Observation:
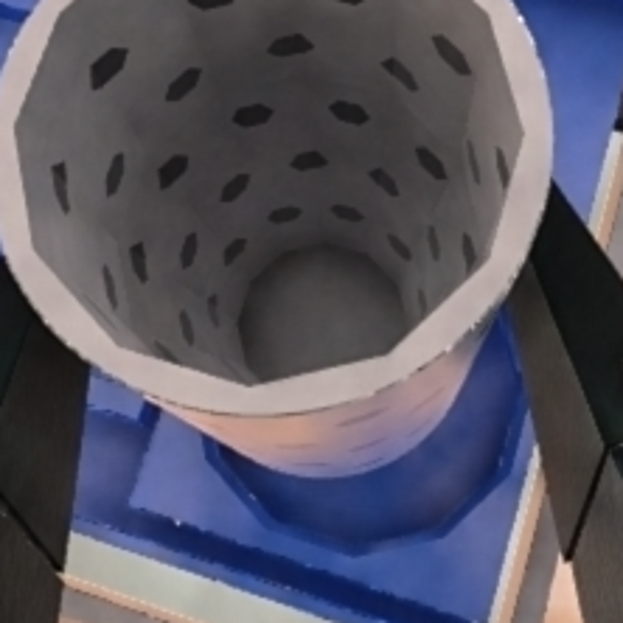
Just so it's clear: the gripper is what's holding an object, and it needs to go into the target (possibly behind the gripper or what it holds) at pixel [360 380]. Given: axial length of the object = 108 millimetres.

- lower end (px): (323, 329)
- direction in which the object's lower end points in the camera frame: [0.08, 0.26, 0.96]
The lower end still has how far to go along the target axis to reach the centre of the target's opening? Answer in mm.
Hard to tell from nearly end-on: probably 0 to 18 mm. A side view would help.
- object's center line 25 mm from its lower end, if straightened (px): (316, 295)
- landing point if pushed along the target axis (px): (324, 333)
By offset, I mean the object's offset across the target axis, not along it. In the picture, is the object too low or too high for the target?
It's too high in the picture.
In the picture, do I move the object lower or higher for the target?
Move it lower in the picture.
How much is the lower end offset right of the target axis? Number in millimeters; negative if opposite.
-7.1
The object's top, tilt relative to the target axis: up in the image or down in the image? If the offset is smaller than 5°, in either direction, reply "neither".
neither
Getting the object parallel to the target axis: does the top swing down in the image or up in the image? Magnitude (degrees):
3° up
